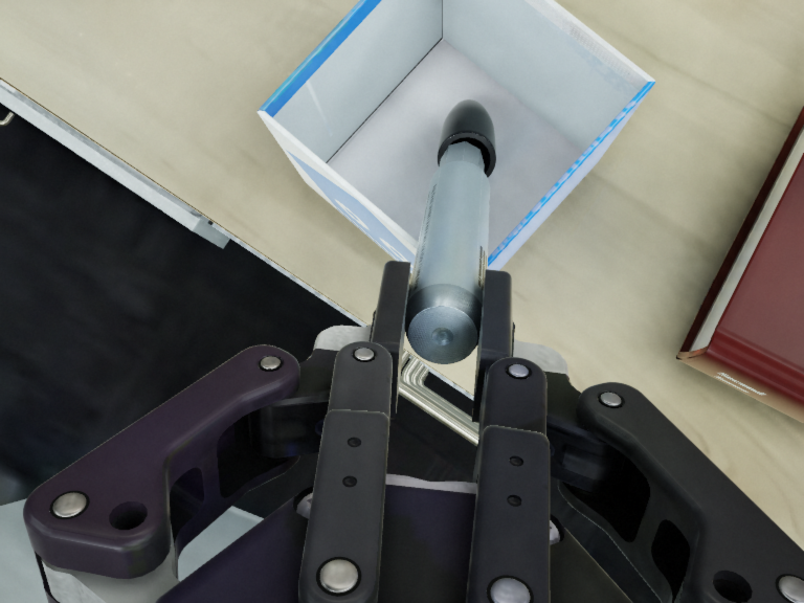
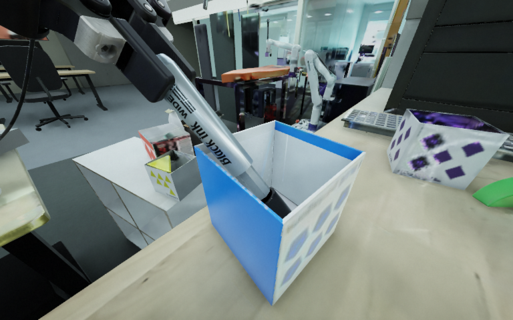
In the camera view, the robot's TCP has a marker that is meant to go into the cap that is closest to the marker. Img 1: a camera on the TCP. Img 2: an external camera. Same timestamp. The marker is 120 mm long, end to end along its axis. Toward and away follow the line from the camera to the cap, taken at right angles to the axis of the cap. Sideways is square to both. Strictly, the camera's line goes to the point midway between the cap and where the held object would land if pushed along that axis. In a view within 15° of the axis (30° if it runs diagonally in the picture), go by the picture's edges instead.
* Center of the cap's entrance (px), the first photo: [466, 160]
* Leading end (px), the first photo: [462, 162]
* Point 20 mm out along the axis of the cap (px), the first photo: [465, 181]
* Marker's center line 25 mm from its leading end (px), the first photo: [459, 188]
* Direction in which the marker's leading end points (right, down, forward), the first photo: [0.11, -0.52, 0.85]
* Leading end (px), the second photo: [262, 193]
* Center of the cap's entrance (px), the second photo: [263, 196]
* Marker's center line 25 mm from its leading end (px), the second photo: [244, 172]
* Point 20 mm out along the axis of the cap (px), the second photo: [249, 180]
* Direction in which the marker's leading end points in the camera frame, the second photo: [0.58, 0.75, 0.31]
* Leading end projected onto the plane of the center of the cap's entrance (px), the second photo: [263, 195]
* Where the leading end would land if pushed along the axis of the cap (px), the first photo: [462, 159]
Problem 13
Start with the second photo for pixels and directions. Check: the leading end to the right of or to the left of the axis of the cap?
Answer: Right
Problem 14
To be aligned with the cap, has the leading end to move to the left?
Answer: Yes
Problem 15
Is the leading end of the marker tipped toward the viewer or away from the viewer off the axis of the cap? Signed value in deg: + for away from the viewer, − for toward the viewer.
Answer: 0
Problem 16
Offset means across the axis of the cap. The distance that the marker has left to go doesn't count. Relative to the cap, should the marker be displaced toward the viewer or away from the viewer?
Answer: Toward the viewer
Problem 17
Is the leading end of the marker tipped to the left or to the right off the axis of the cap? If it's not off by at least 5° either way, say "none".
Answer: none
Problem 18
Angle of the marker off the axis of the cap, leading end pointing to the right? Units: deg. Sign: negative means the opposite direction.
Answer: -1
